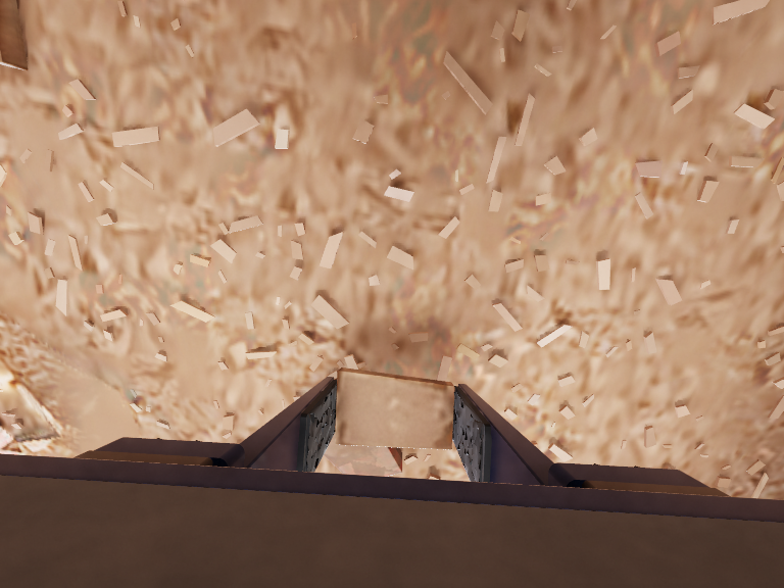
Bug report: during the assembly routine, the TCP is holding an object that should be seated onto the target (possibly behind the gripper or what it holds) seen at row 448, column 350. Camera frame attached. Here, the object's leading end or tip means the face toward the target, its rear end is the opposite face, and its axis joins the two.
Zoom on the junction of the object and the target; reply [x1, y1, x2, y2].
[210, 210, 530, 530]
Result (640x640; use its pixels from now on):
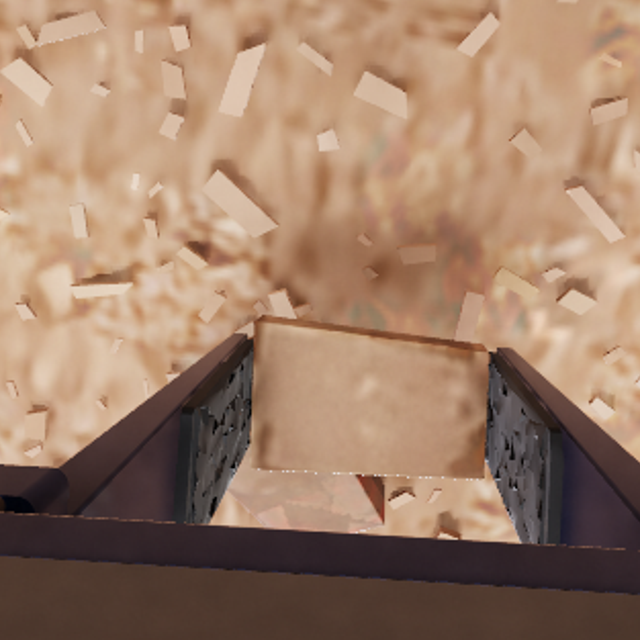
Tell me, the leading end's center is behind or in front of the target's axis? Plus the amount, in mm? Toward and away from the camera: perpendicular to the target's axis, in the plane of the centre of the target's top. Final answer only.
36.4 mm in front
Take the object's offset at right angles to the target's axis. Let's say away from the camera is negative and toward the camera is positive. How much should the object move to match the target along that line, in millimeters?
-36.4 mm
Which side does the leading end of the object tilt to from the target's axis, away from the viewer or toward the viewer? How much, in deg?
21.0 degrees away
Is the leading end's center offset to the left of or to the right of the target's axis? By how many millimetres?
19.1 mm right
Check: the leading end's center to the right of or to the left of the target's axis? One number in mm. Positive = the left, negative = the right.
-19.1
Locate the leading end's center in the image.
(369, 389)
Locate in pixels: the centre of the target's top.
(280, 477)
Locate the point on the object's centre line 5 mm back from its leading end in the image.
(369, 395)
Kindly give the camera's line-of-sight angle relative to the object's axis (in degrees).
15.9
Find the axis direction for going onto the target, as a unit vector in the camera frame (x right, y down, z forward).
[0.05, -0.29, 0.95]
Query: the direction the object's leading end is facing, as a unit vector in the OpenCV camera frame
[0.02, 0.07, 1.00]
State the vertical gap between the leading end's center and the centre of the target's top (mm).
5.9
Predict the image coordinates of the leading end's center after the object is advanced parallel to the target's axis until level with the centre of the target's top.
(370, 374)
